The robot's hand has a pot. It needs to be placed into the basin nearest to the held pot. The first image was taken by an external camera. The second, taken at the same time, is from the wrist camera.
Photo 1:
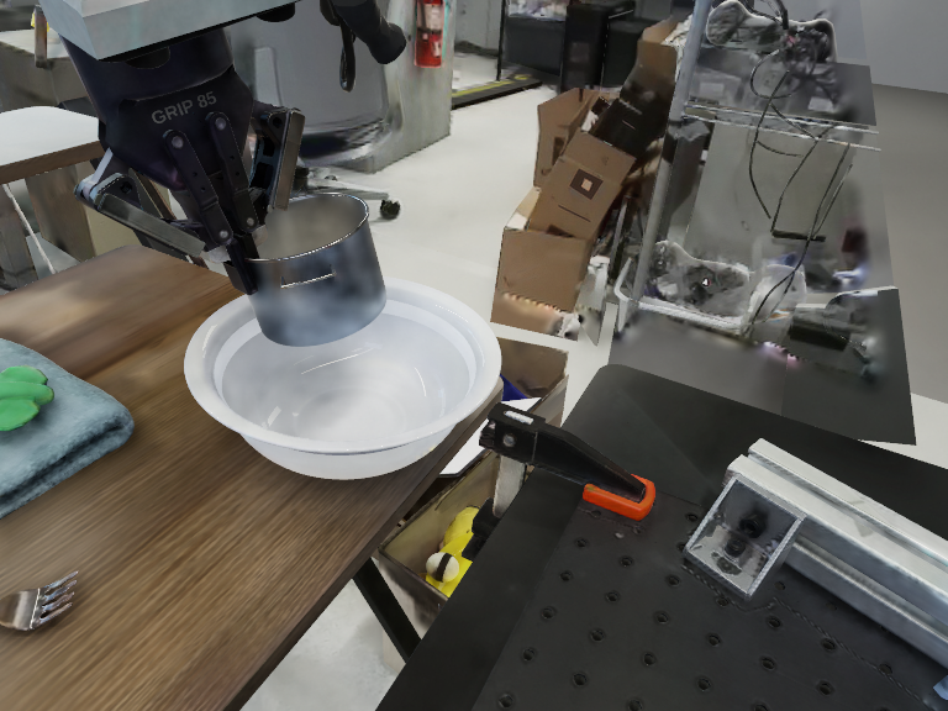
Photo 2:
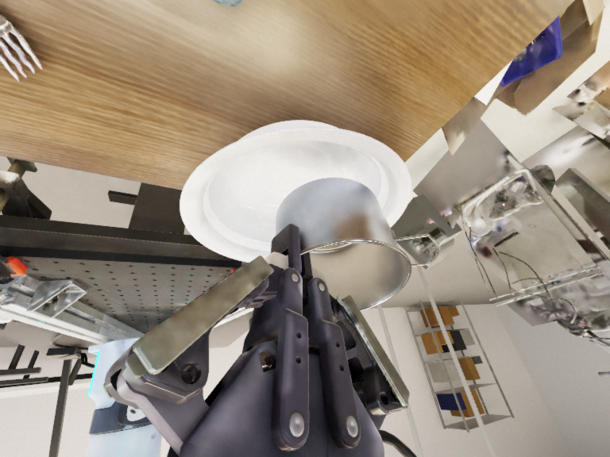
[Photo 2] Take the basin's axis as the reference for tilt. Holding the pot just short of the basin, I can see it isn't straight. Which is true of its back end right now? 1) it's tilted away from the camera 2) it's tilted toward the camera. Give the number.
2

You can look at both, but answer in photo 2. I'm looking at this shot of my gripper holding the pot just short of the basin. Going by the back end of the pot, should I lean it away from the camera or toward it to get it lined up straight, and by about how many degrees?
Away from the camera, 13°

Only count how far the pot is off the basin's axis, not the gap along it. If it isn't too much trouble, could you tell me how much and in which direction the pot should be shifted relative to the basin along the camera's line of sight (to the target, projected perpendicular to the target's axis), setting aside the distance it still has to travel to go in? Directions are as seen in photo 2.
19.6 mm away from the camera

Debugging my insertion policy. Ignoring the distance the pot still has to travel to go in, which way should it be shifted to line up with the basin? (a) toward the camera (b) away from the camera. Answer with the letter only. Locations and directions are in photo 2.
b

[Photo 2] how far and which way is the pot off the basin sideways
27.1 mm right
